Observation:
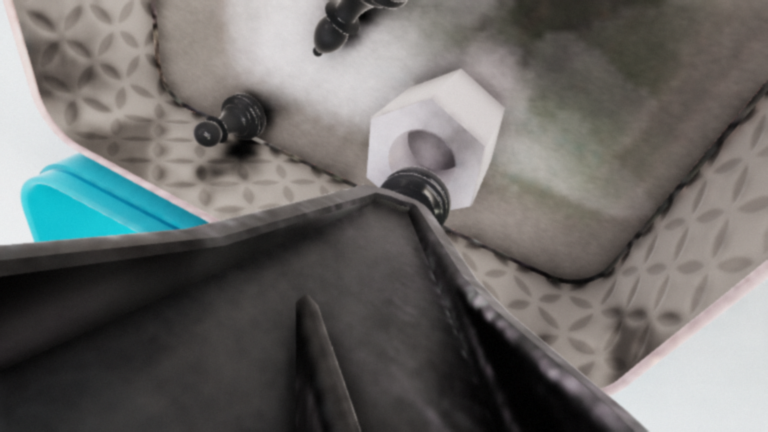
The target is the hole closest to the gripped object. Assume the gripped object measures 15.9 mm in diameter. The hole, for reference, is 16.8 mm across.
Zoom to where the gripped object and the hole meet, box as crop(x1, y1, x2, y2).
crop(330, 120, 500, 290)
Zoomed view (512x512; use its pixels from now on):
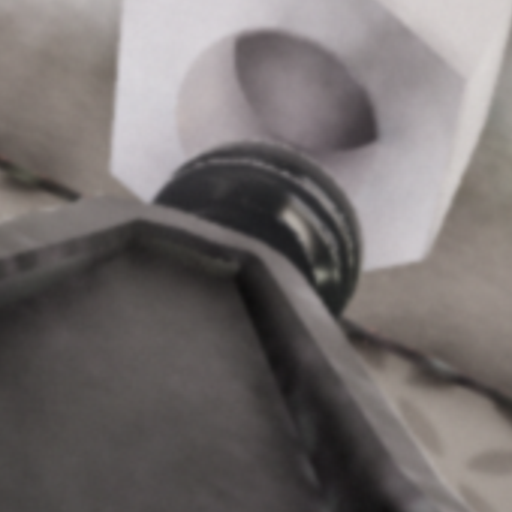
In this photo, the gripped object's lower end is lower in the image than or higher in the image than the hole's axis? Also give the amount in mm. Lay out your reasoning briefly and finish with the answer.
Leading end at (261, 235), hole at (274, 129)
Gap along the axis ≈ 11.1 mm
Pushed straight in, it lands at (304, 172)
Its miss has a component of 36.9 px down in the image
Scale that way ≈ 11.29 px/mm
Offset = 36.9 / 11.29 = 3.3 mm
Answer: Lower, 3.3 mm
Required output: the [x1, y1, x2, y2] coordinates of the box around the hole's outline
[175, 28, 378, 223]
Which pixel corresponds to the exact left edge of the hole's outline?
(175, 113)
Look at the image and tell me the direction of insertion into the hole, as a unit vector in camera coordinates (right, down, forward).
[0.37, -0.50, 0.78]
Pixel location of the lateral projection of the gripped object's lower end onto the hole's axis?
(228, 190)
